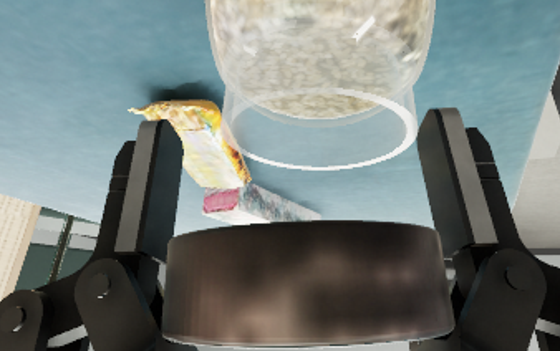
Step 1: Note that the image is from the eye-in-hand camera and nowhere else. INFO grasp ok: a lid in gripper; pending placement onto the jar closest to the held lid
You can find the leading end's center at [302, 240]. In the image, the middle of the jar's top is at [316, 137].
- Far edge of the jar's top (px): [315, 170]
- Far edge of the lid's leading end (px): [303, 251]
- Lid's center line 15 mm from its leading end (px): [305, 306]
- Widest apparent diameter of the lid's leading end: 270 px
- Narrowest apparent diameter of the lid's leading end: 32 px
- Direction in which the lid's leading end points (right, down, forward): [-0.03, -0.90, 0.43]
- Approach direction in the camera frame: [0.04, -0.87, 0.49]
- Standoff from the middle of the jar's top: 32.8 mm
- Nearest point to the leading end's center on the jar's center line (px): [317, 247]
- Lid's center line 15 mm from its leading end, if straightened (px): [301, 306]
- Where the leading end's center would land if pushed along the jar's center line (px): [304, 124]
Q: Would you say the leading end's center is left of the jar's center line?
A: Yes
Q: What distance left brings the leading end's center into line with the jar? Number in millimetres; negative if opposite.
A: -3.9
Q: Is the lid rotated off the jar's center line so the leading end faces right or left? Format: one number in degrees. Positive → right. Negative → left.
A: -4
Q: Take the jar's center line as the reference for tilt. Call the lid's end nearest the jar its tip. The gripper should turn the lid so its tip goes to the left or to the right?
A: So the tip goes to the right.
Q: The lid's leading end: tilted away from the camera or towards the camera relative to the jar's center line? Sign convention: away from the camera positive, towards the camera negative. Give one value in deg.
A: -4
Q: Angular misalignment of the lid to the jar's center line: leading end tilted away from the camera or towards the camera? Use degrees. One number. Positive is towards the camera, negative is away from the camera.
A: 4
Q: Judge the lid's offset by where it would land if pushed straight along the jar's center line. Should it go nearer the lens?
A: No
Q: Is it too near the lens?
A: Yes
